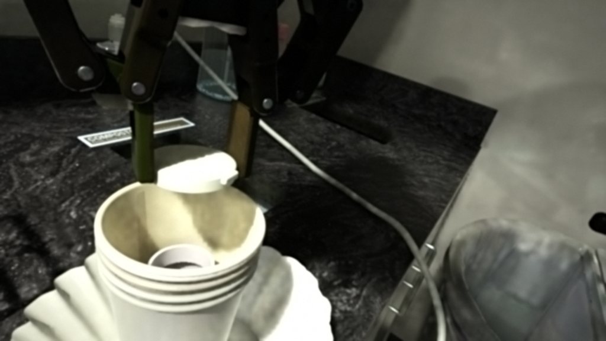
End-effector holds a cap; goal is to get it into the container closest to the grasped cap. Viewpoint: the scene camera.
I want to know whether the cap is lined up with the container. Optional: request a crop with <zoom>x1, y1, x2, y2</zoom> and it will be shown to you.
<zoom>30, 51, 320, 341</zoom>
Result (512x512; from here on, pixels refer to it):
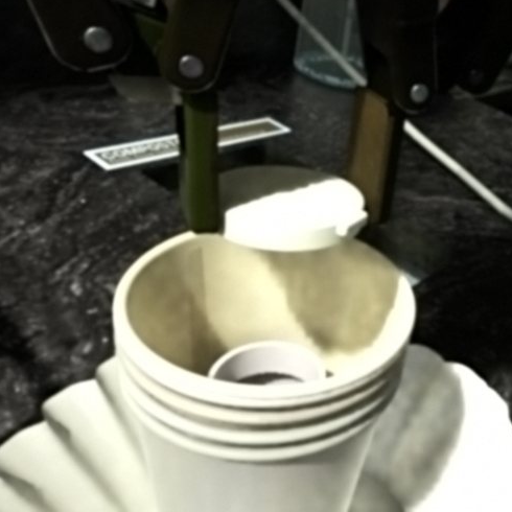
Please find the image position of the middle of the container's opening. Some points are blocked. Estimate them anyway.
(276, 291)
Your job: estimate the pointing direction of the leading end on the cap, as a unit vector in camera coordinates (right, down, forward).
[-0.19, 0.91, 0.37]
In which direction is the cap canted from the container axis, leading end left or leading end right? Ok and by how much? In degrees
Right, 1.2 degrees
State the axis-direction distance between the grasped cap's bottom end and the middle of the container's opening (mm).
26.3 mm
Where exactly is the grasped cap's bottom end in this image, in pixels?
(285, 216)
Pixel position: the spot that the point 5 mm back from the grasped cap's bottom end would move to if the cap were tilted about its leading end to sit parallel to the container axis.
(286, 201)
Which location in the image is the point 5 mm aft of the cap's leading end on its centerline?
(286, 200)
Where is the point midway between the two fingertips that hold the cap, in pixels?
(286, 218)
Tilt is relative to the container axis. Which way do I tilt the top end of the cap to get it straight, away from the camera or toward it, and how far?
Toward the camera, 5.6 degrees
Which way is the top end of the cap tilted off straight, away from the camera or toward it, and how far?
Away from the camera, 5.6 degrees
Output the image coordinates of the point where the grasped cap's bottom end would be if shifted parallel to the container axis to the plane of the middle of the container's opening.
(277, 290)
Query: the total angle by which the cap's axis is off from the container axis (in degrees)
5.8 degrees
